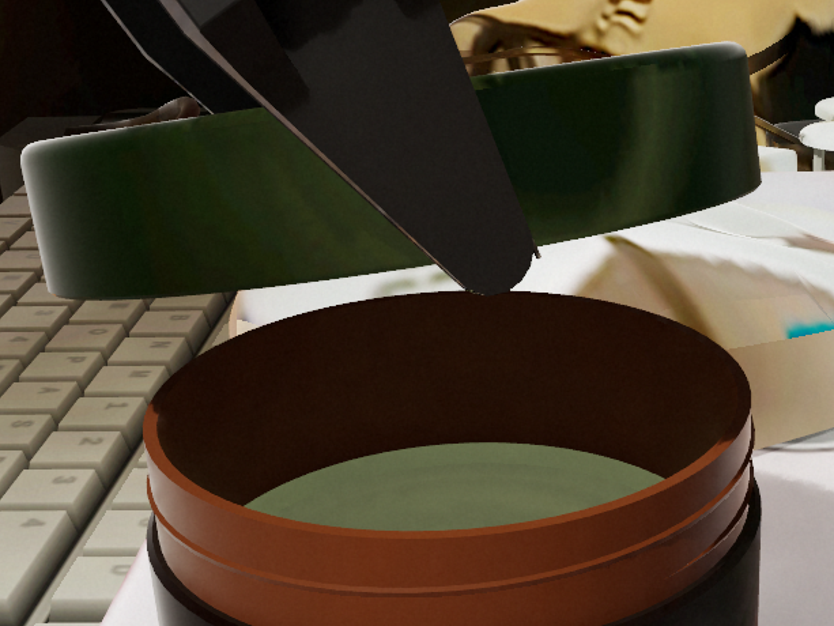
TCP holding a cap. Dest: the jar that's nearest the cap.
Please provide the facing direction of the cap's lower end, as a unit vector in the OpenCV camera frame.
[0.14, 0.96, 0.22]
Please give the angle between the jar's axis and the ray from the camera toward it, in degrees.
66
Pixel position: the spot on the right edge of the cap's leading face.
(754, 180)
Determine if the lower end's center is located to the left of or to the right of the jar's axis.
Left
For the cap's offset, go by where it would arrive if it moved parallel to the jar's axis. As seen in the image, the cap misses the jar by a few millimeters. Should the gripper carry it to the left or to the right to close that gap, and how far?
To the right, 3.3 mm
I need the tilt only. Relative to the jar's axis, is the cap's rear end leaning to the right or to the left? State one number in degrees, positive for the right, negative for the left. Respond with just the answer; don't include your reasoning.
-5
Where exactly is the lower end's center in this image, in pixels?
(410, 232)
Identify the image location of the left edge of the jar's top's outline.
(142, 412)
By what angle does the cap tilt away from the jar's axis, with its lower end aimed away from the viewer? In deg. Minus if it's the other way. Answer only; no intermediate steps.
-13
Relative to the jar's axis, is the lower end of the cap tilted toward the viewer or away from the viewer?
Toward
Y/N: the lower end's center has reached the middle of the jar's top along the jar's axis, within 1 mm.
No
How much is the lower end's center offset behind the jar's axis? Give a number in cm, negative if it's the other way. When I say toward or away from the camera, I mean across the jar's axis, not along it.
-0.09
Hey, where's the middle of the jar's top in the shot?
(450, 393)
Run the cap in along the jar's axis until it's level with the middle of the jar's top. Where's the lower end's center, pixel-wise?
(422, 397)
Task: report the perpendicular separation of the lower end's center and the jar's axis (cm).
0.35
